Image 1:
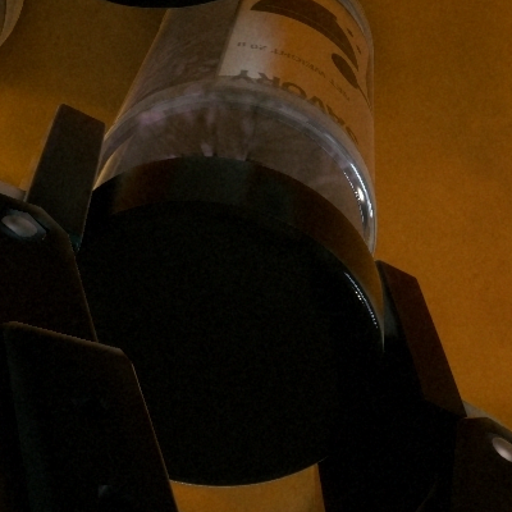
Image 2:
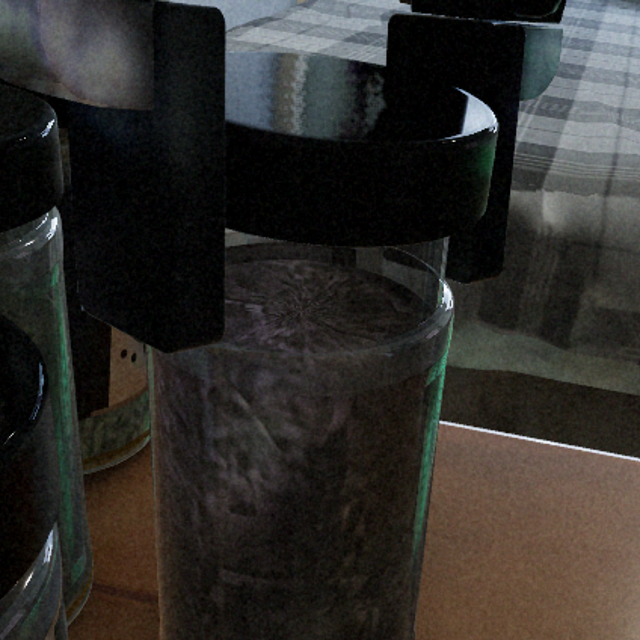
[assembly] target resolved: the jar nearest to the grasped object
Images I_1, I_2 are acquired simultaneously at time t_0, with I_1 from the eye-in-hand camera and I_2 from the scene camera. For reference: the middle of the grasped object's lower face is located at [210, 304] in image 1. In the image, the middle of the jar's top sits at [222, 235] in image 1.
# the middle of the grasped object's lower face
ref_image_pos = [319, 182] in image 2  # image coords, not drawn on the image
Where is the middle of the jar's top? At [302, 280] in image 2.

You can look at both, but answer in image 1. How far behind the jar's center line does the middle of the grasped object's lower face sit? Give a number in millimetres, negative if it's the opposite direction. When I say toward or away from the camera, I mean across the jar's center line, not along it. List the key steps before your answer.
Image 1: leading end at [210, 304], jar at [222, 235]
Image 2: leading end at [319, 182], jar at [302, 280]
Let g be the gap along the axis, d the offset away from image 1's camera, and s the offset to the right in image 1
s ≈ 0.5 mm
In image 1 it looks 9.3 mm out along the axis: 0.52 g + 0.86 d = 9.3
In image 2 it looks 13.3 mm out along the axis: 0.91 g - 0.22 d + 0.35 s = 13.3
Solving: g = 14.9 mm, d = 1.8 mm
=> 1.8

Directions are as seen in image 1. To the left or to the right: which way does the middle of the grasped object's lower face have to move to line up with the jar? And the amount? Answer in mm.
Left, 0.5 mm

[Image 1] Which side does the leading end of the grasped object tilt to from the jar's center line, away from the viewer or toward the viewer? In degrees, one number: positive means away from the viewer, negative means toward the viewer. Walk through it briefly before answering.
Leading end at [210, 304]
10 mm back along its center line: [201, 351]
If it were straight, that would be at [200, 348]
The difference has a component of 2.0 px away from the viewer
At about 6.32 px/mm, that's 2.0 / 6.32 = 0.3 mm
Its tail end leans asin(0.3 / 10) = 2° that way, so its leading end points toward the viewer
=> -2
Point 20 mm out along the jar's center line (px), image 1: [204, 314]
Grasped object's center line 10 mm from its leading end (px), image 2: [325, 107]
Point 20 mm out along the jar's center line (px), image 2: [307, 142]
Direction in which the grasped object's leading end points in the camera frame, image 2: [-0.15, 0.87, 0.47]
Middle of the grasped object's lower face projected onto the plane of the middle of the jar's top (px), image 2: [315, 283]
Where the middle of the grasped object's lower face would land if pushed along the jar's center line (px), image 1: [223, 247]
